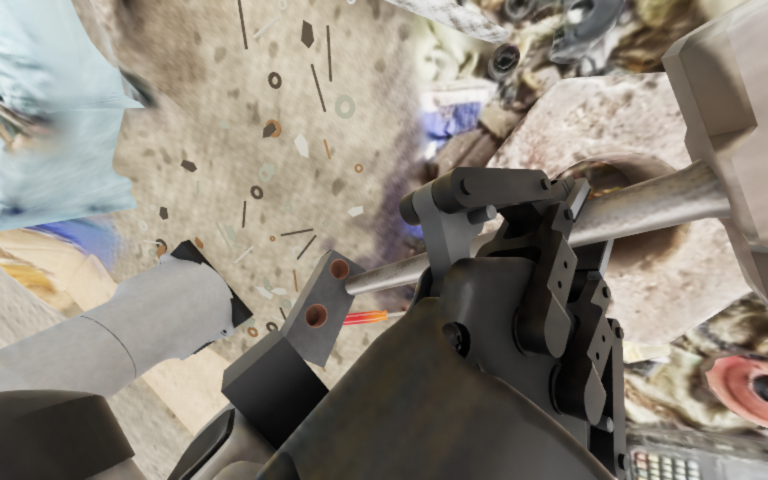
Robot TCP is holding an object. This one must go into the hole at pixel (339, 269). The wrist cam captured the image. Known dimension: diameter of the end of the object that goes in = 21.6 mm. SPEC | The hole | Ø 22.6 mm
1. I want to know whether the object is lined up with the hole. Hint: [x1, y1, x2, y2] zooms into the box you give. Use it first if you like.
[310, 250, 410, 350]
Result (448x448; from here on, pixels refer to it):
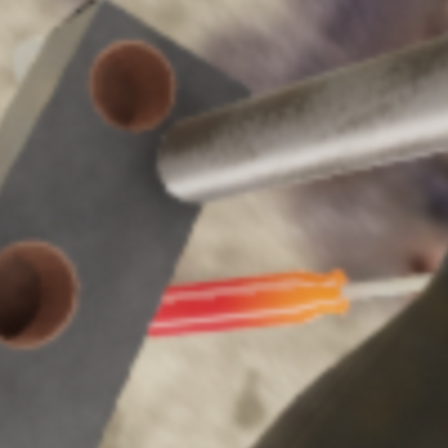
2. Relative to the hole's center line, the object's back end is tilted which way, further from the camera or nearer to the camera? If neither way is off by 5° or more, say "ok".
Further
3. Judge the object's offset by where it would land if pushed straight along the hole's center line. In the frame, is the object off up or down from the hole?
down
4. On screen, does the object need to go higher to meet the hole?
Yes
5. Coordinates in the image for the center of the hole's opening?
(133, 85)
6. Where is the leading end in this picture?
(190, 161)
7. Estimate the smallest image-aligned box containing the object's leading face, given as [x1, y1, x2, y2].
[155, 121, 223, 203]
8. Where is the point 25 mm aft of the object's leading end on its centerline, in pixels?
(248, 146)
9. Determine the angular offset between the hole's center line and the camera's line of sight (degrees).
25.2
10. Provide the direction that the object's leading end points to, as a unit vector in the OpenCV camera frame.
[-0.65, 0.29, 0.70]
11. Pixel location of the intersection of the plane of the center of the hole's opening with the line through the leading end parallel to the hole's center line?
(165, 168)
